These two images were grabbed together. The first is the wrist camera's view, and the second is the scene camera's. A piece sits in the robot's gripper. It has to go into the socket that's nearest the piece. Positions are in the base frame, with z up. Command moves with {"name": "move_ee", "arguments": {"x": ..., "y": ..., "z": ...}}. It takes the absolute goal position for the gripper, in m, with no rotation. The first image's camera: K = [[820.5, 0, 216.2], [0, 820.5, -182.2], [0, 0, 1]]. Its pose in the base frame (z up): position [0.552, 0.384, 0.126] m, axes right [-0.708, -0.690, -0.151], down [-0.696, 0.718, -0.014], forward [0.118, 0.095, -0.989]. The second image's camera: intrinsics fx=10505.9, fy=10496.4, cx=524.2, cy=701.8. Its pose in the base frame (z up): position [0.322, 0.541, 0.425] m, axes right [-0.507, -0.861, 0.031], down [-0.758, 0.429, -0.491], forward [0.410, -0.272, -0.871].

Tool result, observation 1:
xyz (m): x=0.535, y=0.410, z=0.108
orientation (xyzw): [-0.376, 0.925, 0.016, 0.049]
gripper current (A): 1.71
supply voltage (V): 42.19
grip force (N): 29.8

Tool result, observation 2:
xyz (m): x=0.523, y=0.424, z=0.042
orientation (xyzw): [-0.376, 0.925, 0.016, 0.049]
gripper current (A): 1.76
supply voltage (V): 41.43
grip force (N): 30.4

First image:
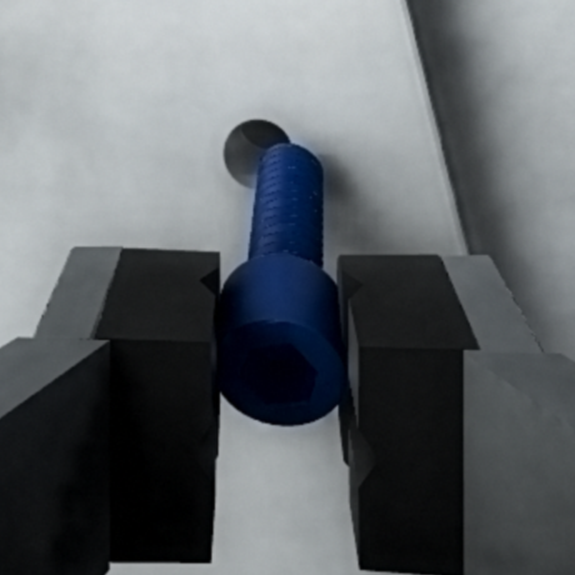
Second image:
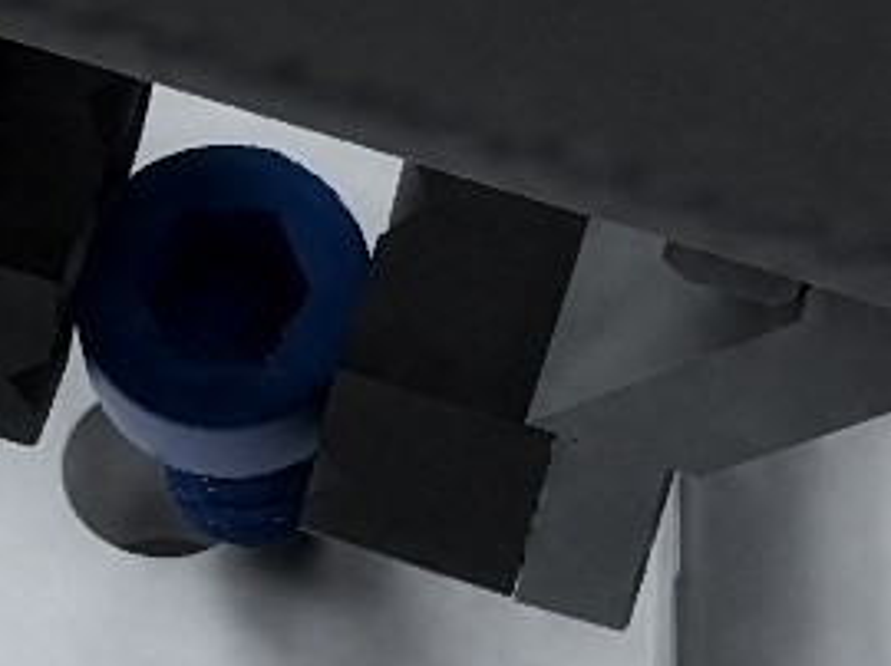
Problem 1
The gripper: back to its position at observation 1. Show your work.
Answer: Now at x=0.523, y=0.424, z=0.042
Move by x=0.012, y=-0.014, z=0.066
x: 0.523 + 0.012 = 0.535
y: 0.424 - 0.014 = 0.410
z: 0.042 + 0.066 = 0.108
Final answer: {"name": "move_ee", "arguments": {"x": 0.535, "y": 0.410, "z": 0.108}}
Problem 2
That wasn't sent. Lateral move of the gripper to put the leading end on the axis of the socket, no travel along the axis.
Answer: {"name": "move_ee", "arguments": {"x": 0.526, "y": 0.427, "z": 0.042}}
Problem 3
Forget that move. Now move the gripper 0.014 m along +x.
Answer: {"name": "move_ee", "arguments": {"x": 0.537, "y": 0.424, "z": 0.042}}
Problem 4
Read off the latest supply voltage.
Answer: 41.43 V
